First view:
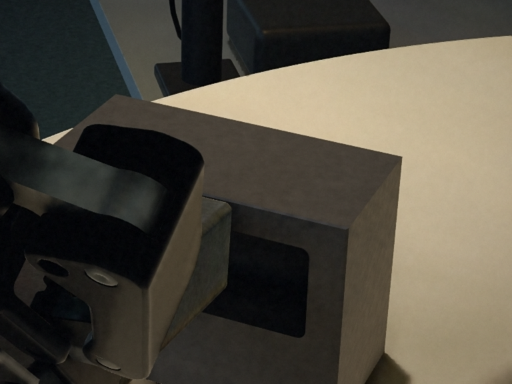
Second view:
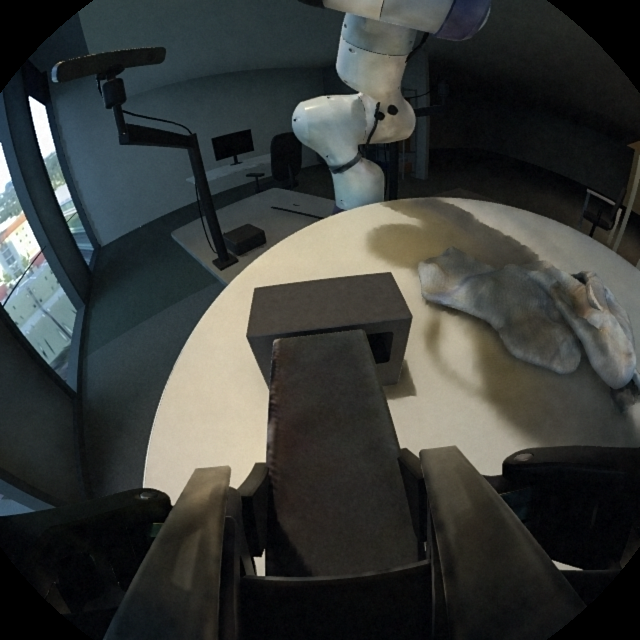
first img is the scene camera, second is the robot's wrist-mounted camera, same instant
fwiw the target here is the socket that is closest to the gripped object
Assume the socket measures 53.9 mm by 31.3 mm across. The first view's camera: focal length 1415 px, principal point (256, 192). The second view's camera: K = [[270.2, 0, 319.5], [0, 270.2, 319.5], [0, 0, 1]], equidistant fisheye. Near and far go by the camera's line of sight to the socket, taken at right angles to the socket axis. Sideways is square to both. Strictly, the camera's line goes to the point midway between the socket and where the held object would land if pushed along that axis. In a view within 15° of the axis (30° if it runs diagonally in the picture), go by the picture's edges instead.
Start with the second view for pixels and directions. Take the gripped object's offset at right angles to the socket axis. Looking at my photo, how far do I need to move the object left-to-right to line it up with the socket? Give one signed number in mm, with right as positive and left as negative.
+17.4 mm

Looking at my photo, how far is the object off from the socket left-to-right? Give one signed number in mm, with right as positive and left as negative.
-17.4 mm

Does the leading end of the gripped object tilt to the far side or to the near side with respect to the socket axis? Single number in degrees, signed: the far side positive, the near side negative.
+6

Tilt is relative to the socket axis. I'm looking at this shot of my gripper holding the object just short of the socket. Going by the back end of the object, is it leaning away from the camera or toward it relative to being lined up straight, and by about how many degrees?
Toward the camera, 6°

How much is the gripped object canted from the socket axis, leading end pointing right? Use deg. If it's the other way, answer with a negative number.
-1

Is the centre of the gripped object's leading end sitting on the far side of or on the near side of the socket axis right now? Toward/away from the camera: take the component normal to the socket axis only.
near side

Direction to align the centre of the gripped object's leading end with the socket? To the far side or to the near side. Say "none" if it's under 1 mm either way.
far side
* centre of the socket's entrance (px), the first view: (222, 273)
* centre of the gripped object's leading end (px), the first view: (153, 225)
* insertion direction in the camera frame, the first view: [0.39, -0.43, 0.81]
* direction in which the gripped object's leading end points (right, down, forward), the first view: [0.38, -0.33, 0.86]
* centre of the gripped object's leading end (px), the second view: (321, 350)
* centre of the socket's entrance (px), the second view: (350, 352)
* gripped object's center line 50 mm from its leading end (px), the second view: (329, 426)
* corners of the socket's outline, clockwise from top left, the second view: (305, 341), (394, 330), (389, 362), (311, 372)
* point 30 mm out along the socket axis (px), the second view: (358, 392)
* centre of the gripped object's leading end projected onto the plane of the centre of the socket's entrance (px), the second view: (319, 339)
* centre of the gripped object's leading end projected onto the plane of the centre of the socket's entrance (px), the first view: (166, 212)

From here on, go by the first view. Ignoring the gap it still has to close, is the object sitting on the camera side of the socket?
Yes

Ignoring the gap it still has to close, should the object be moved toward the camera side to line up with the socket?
No
